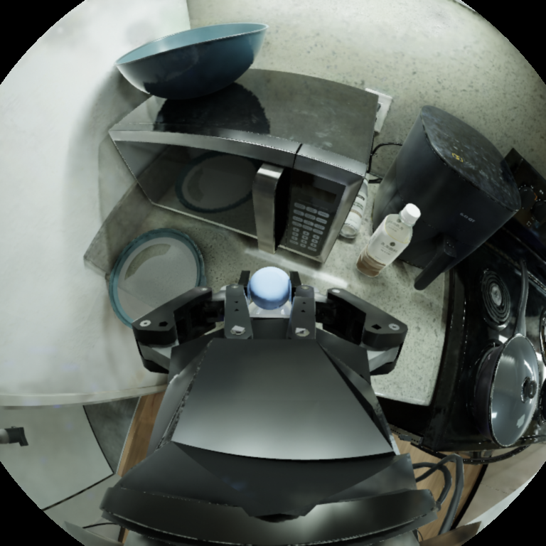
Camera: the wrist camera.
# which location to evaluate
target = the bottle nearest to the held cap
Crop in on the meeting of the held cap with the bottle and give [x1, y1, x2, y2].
[210, 250, 310, 350]
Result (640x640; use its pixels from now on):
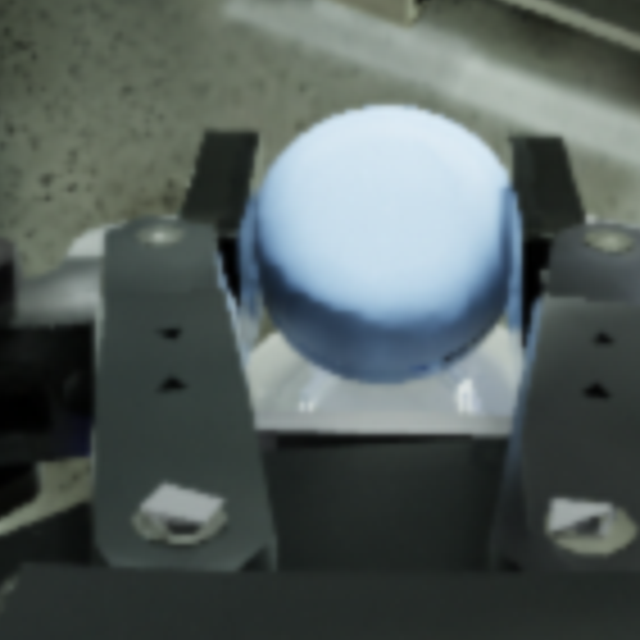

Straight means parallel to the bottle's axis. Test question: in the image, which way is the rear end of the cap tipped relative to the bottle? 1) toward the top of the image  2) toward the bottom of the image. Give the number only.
1

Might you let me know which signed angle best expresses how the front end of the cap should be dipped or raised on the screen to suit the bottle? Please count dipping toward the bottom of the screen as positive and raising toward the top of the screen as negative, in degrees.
-9°

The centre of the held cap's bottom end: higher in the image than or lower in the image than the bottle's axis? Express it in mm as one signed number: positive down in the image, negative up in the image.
-12.3

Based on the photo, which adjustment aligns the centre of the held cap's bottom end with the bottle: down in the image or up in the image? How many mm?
down, 12.3 mm
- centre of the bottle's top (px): (387, 417)
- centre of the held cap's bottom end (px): (386, 267)
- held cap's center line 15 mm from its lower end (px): (386, 210)
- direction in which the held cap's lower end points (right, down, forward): [-0.01, 0.51, 0.86]
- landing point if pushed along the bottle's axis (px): (387, 336)
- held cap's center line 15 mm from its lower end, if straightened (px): (385, 228)
